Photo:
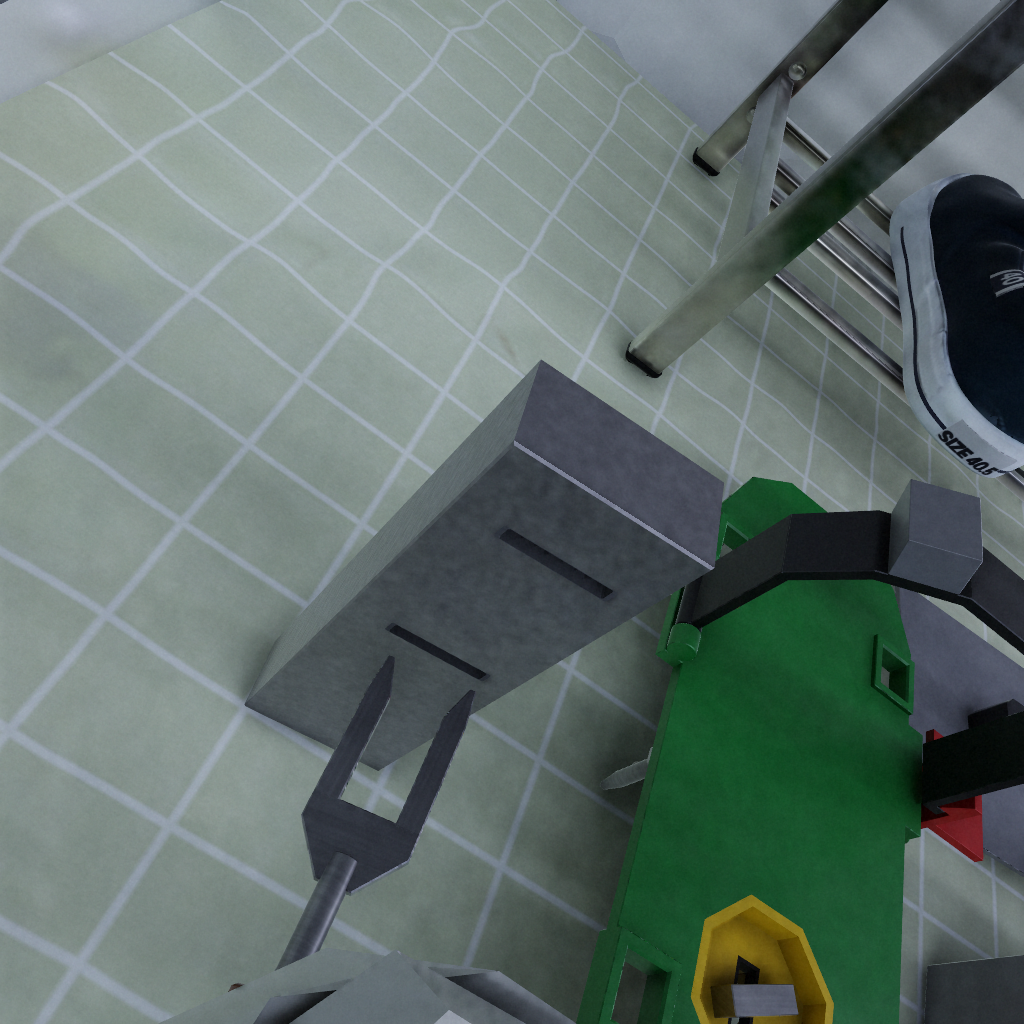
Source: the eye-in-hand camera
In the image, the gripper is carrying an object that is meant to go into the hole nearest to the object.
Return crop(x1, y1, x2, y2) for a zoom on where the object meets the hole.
crop(80, 474, 630, 1024)
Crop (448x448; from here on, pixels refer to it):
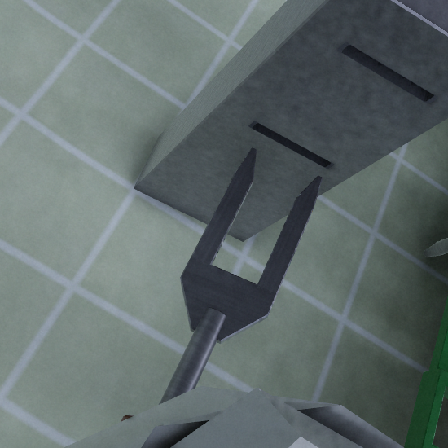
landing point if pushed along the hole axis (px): (292, 146)
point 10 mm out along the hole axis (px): (281, 175)
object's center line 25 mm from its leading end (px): (250, 241)
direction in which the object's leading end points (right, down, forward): [0.33, -0.70, 0.63]
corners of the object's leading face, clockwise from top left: (251, 146), (323, 177), (322, 181), (250, 151)
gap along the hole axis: 6.1 mm
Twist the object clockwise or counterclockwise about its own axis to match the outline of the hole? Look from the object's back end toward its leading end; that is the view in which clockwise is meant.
clockwise
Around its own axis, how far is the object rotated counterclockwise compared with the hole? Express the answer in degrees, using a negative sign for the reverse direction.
+21
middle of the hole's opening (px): (291, 145)
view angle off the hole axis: 60°
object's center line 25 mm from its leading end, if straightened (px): (259, 244)
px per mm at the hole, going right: 3.4
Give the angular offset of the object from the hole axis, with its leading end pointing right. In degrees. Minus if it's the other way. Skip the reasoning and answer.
+6
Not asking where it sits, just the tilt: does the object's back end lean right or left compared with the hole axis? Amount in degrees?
6° left
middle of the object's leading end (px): (286, 164)
